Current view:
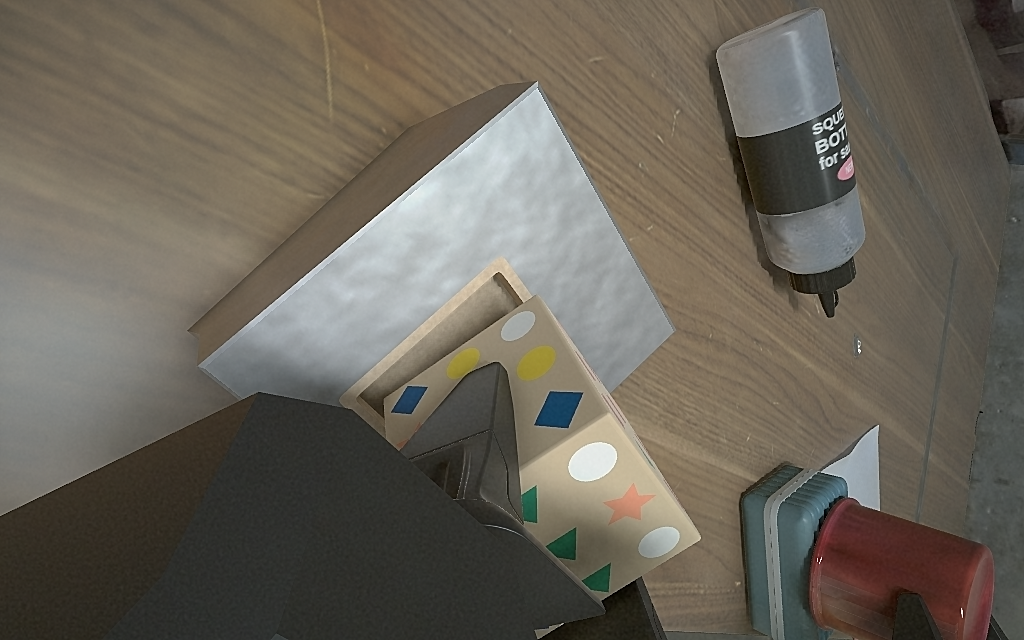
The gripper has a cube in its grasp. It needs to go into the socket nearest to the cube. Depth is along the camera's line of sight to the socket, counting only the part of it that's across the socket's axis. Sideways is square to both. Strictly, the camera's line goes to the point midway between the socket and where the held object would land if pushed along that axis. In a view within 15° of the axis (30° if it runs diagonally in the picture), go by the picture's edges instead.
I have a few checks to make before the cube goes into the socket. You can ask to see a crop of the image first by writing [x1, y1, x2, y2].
[210, 80, 770, 640]
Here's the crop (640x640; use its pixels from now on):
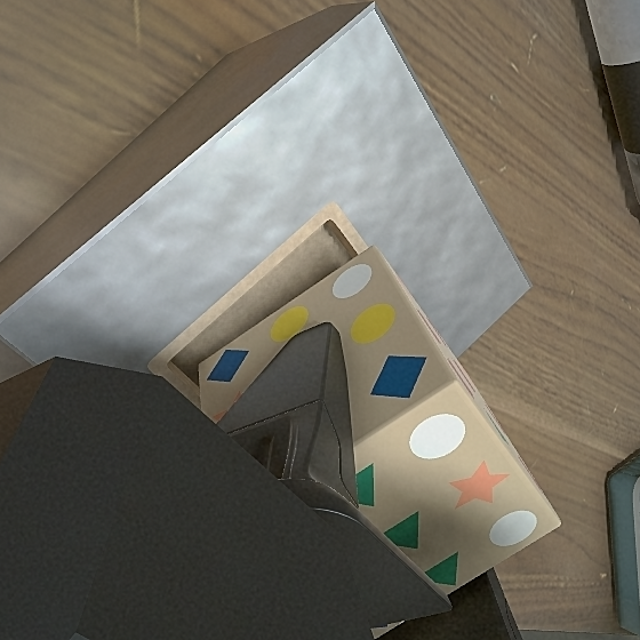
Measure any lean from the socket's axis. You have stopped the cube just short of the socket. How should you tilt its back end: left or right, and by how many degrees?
Right, 15.5°
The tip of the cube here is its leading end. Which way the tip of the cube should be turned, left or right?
It should be turned to the left.
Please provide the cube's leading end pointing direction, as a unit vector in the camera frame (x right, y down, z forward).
[-0.23, -0.48, 0.84]
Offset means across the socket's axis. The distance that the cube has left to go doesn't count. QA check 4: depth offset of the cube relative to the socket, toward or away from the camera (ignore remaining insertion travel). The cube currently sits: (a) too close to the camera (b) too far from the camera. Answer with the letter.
b
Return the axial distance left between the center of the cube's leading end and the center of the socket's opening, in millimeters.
8.0 mm
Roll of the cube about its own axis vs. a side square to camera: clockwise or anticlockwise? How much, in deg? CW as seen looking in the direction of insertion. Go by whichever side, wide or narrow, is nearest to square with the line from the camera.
Anticlockwise, 16.4°
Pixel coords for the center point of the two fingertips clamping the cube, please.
[372, 403]
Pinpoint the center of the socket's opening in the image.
[310, 356]
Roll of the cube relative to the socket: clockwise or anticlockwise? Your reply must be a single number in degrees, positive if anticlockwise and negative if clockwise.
0.2
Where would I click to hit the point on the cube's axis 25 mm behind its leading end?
[363, 429]
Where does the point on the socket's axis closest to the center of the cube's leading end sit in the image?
[321, 368]
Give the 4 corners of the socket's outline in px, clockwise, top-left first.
[164, 364], [330, 216], [428, 350], [291, 480]
